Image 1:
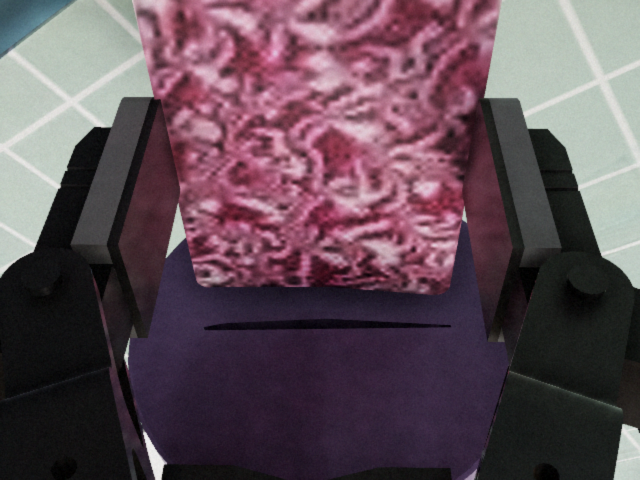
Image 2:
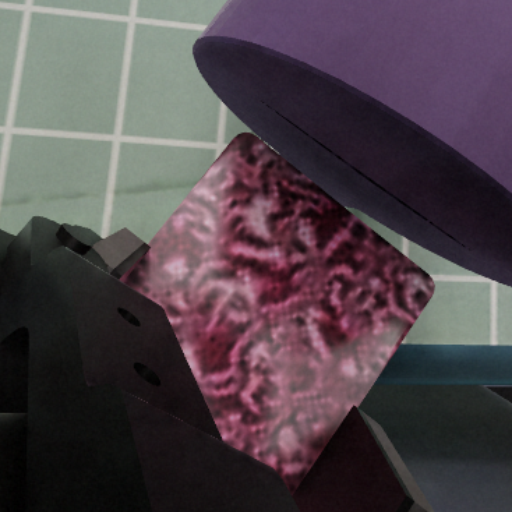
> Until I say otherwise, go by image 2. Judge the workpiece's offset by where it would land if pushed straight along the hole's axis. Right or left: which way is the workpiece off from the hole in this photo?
It's off to the left.
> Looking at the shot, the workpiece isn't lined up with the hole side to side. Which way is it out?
Left
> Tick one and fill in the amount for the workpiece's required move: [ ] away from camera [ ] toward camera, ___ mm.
Toward camera, 4.6 mm
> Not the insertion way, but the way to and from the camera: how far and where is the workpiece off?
4.6 mm too far from the camera
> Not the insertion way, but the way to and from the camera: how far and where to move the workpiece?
4.6 mm closer to the camera
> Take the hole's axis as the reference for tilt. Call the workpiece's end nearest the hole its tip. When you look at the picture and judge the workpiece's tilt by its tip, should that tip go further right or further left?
The tip should go further left.
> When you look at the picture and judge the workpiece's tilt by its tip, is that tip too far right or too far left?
The tip is too far right.
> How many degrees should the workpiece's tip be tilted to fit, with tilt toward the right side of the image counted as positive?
-4°
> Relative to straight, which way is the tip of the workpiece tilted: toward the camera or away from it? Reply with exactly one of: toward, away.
toward
